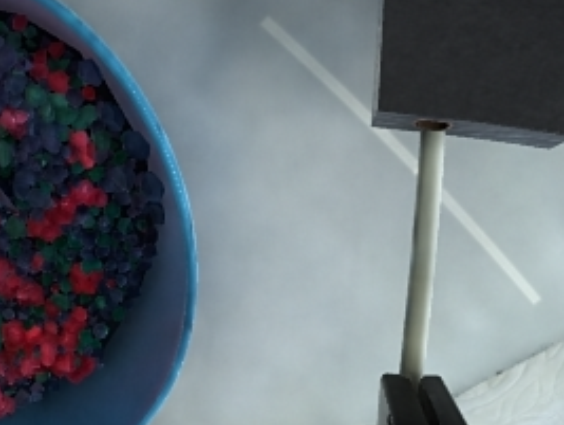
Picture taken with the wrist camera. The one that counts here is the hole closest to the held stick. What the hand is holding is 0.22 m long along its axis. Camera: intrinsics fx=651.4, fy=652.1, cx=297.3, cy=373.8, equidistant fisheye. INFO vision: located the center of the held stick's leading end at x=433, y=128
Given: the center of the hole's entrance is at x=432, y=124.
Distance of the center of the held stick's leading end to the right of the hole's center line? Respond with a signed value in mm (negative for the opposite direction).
0.2
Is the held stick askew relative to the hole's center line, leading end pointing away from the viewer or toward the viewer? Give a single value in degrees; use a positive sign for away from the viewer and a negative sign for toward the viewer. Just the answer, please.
-13.7
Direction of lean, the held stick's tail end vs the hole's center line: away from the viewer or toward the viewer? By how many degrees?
13.7° away
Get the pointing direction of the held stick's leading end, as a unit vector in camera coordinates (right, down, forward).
[0.03, -0.92, -0.40]
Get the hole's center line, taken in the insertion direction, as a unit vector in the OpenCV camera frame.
[0.07, -0.98, -0.17]
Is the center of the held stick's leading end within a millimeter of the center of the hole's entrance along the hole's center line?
yes
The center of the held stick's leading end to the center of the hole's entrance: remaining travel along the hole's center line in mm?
0.6 mm
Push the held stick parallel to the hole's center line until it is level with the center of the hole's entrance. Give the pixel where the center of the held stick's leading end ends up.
x=433, y=126
